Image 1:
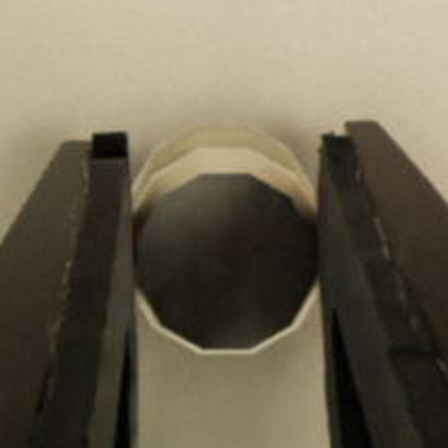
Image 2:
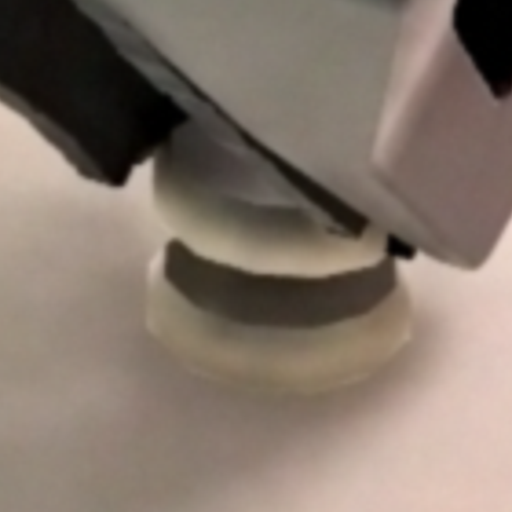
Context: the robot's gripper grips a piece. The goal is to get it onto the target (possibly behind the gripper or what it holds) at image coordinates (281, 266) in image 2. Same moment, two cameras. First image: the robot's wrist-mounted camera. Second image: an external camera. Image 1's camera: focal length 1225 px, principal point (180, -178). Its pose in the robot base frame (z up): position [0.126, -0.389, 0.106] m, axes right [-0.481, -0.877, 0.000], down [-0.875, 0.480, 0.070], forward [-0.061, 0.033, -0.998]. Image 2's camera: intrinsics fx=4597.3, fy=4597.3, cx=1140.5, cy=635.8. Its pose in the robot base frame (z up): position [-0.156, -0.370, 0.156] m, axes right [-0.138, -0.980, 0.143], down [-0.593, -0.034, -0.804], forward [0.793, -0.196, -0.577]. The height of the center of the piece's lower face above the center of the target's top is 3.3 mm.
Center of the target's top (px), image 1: (223, 228)
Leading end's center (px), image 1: (224, 241)
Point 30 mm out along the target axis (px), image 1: (240, 427)
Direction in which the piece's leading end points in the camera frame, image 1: [0.01, 0.00, 1.00]
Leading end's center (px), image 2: (284, 218)
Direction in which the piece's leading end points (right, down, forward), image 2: [-0.16, 0.84, 0.52]
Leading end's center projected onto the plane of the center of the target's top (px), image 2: (282, 264)
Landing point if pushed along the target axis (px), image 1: (222, 225)
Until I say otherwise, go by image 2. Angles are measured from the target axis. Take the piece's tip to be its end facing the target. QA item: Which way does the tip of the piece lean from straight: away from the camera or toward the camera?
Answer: The tip leans 3° toward the camera.
